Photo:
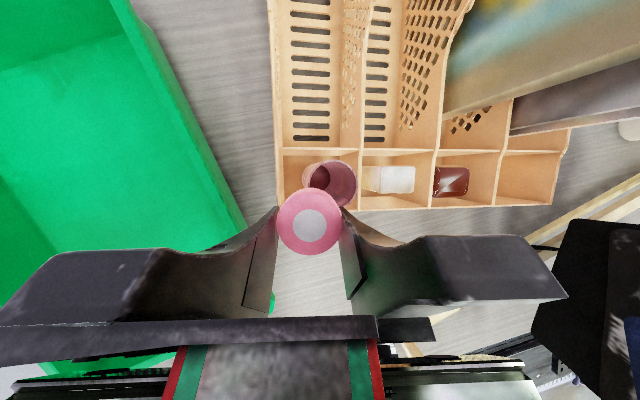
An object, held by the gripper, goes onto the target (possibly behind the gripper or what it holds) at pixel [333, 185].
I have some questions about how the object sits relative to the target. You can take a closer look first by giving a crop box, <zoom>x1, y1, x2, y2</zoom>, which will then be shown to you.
<zoom>230, 100, 400, 270</zoom>
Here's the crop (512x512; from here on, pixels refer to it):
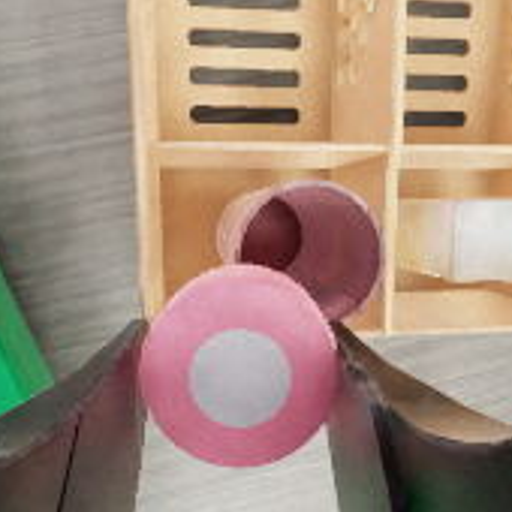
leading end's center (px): [242, 349]
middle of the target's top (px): [311, 258]
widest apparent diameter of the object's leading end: 172 px
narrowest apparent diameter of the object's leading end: 166 px
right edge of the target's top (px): [386, 257]
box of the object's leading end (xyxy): [156, 264, 327, 431]
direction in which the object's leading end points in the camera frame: [-0.03, -0.16, 0.99]
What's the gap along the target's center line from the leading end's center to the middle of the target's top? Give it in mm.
Hard to tell when looking along the axis: probably 0 to 9 mm. A side view would settle it.
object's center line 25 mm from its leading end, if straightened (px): [252, 378]
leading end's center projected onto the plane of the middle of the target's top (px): [240, 343]
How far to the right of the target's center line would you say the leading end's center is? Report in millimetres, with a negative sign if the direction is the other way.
-19.2
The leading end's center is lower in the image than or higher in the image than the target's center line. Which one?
lower
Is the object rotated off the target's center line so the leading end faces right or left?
right
